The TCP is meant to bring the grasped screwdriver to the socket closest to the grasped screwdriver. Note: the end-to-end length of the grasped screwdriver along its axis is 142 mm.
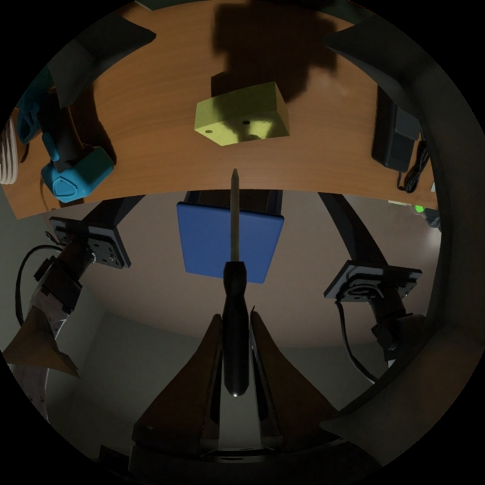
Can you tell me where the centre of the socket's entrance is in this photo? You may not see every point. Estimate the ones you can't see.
x=246, y=122
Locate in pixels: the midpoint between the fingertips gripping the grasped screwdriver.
x=235, y=319
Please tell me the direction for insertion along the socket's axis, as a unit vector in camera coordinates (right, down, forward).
[0.01, -0.99, -0.13]
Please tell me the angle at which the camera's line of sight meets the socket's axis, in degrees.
60°
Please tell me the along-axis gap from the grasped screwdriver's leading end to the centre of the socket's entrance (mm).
33 mm
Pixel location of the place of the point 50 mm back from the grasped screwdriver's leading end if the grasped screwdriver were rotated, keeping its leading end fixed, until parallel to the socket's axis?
x=234, y=249
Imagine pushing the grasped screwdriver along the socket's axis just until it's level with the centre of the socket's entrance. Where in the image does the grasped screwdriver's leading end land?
x=236, y=122
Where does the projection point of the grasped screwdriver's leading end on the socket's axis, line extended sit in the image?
x=246, y=169
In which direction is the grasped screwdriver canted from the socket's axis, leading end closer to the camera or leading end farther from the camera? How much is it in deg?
farther, 14°
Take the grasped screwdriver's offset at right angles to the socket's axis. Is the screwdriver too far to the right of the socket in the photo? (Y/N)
N
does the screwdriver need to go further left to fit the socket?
no
